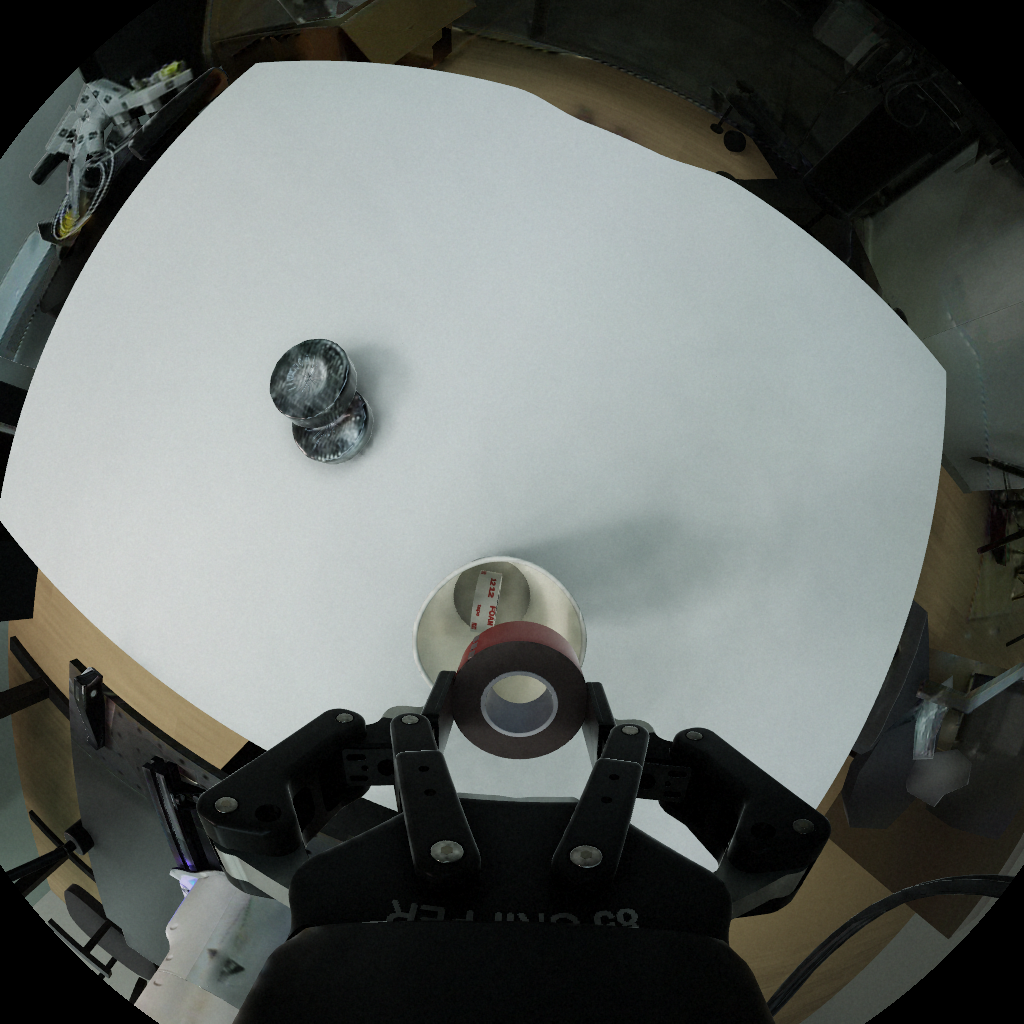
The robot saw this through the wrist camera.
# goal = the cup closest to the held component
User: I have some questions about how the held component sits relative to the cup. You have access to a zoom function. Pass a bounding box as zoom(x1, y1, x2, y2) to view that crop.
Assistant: zoom(320, 490, 670, 840)
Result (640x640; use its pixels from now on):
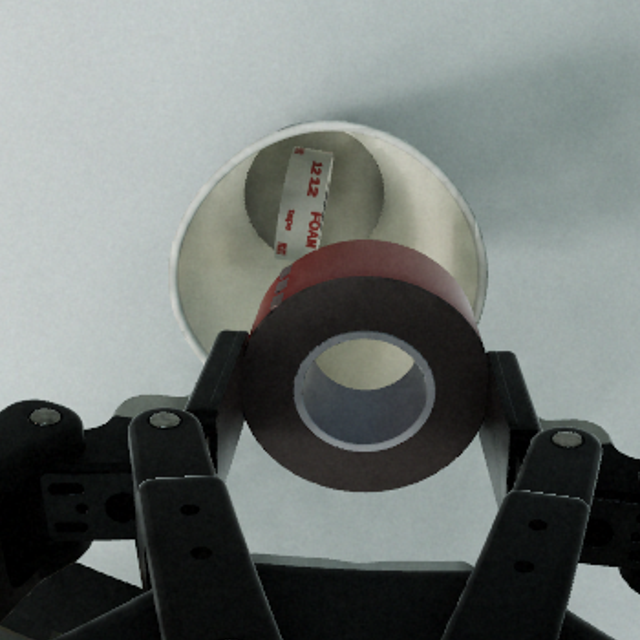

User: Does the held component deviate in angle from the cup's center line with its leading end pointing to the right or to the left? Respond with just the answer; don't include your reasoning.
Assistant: right

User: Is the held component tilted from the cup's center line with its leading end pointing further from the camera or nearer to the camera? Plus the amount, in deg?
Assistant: nearer, 2.0°

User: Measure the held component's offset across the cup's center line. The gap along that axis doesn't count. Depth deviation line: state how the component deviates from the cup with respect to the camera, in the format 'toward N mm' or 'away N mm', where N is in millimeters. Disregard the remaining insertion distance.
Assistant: away 7 mm

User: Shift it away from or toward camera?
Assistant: Toward

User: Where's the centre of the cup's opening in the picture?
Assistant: (330, 281)

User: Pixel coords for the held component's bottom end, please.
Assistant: (364, 342)

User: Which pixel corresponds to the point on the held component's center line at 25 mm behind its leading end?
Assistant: (363, 392)

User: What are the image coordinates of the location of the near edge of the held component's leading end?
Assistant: (340, 239)

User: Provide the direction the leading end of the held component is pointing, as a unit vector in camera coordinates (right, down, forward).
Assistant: [0.02, -0.05, 1.00]

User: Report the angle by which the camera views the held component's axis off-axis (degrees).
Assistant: 25.0°

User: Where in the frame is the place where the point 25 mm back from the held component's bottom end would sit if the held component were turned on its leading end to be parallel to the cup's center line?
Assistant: (375, 385)

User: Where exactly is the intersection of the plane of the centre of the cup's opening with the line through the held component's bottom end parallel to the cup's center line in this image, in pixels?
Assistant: (353, 300)
